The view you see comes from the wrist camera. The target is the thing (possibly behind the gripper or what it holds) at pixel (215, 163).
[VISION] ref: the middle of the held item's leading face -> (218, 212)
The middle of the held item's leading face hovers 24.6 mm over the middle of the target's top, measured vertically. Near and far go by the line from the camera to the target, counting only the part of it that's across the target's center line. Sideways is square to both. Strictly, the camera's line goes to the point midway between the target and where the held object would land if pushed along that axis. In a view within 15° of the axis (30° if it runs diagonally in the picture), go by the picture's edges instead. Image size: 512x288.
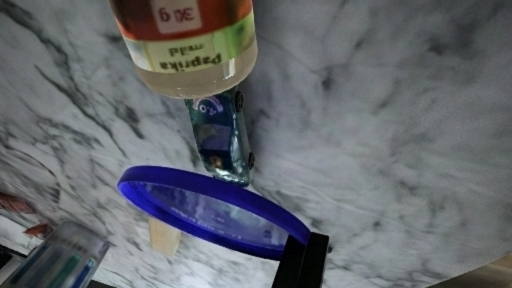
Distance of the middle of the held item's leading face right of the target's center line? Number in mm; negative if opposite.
+11.5

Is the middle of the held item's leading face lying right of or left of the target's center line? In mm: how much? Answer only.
Right, 11.5 mm

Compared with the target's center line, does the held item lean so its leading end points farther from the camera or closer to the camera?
Closer

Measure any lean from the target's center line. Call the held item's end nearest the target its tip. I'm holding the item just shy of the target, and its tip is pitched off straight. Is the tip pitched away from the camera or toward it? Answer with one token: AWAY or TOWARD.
TOWARD
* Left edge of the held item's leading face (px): (126, 176)
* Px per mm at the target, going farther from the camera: 1.2
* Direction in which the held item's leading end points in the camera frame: [0.30, -0.82, 0.49]
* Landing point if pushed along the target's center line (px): (236, 172)
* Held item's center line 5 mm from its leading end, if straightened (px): (214, 221)
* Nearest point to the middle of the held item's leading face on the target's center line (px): (195, 202)
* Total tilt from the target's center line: 14 degrees
